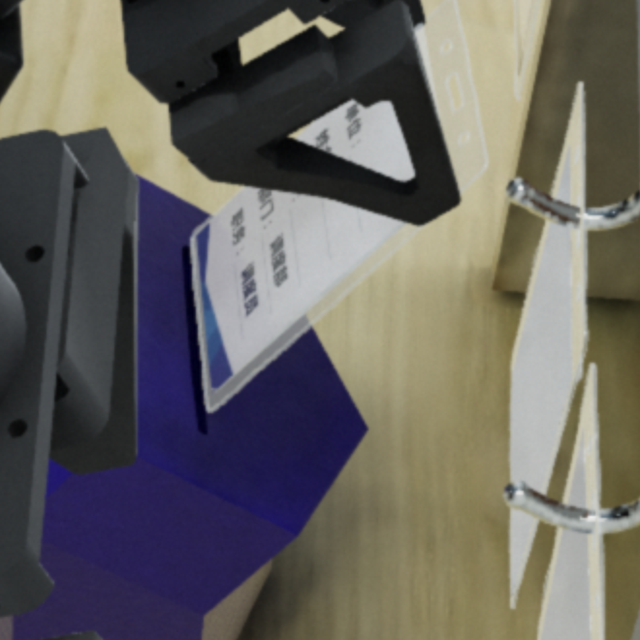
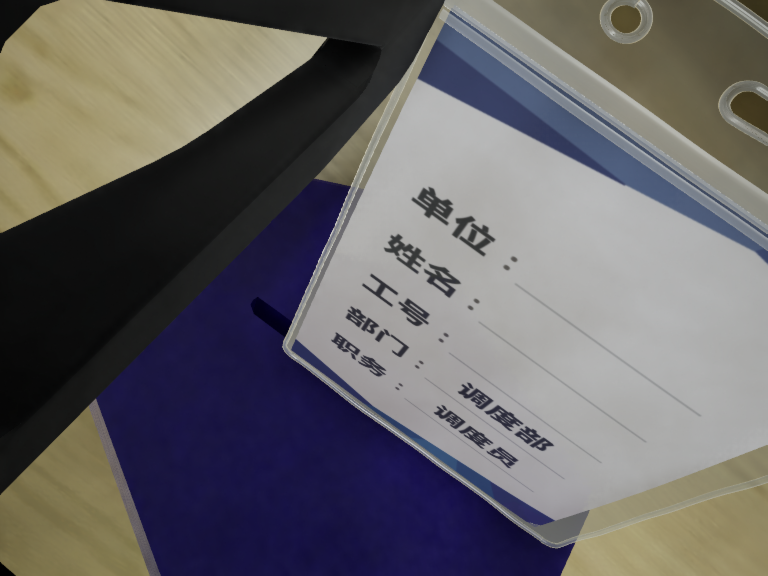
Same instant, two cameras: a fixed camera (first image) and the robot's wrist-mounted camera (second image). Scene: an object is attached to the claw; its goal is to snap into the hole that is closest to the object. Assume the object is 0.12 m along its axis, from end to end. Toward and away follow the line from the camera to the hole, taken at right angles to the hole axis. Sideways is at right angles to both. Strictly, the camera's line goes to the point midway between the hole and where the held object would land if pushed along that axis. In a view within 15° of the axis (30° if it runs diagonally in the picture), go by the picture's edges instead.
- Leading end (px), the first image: (197, 324)
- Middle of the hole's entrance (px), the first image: (193, 336)
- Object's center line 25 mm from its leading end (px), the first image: (252, 275)
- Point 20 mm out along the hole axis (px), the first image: (235, 298)
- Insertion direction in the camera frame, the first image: [-0.66, 0.61, 0.45]
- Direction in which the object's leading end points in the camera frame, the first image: [-0.67, 0.60, 0.43]
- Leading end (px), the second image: (414, 447)
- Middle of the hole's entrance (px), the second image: (377, 395)
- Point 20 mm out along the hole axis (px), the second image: (402, 368)
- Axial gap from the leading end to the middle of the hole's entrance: 14 mm
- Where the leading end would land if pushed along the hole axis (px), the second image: (395, 462)
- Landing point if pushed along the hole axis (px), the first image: (166, 351)
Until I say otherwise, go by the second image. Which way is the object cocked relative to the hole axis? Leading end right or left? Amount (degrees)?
0.2° left
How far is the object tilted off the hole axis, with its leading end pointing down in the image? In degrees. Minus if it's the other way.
1.0
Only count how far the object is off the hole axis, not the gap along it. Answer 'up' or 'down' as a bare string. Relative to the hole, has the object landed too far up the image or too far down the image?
down
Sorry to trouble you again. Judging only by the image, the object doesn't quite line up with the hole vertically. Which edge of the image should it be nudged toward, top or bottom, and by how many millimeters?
Top, 16 mm
